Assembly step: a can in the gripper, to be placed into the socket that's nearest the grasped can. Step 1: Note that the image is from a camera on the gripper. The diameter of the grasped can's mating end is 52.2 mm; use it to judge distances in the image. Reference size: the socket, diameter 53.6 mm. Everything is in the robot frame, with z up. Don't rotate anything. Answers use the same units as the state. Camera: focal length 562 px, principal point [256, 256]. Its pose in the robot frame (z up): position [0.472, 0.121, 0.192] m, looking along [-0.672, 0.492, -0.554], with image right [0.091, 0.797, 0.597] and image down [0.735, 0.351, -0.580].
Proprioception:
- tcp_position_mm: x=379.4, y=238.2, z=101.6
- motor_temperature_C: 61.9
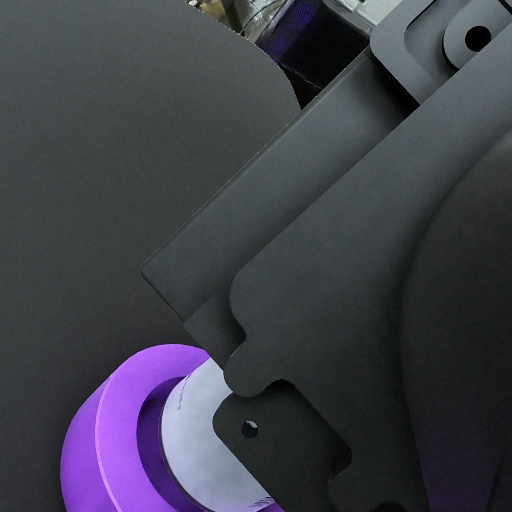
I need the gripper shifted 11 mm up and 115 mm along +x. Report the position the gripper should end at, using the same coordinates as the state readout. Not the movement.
x=494.4, y=238.2, z=112.6
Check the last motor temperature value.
61.9 C
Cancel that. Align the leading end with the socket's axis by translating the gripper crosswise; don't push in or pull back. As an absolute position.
x=379.2, y=233.4, z=101.6
